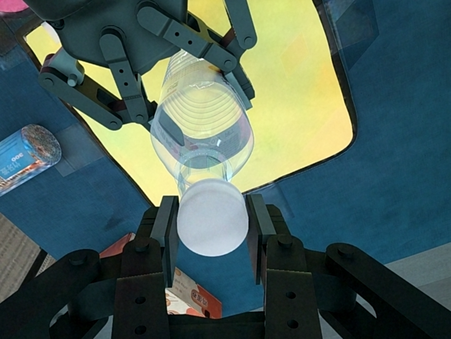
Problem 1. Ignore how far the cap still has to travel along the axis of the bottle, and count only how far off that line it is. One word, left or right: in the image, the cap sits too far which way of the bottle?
right

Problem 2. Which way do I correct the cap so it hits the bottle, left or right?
left

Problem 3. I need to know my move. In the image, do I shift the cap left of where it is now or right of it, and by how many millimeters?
Left of it, 4.1 mm

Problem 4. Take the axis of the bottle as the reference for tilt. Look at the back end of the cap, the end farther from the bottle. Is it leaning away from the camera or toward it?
Toward it

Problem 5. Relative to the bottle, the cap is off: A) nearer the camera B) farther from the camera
B

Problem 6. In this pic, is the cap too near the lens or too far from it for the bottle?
Too far

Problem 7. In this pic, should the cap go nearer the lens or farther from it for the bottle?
Nearer
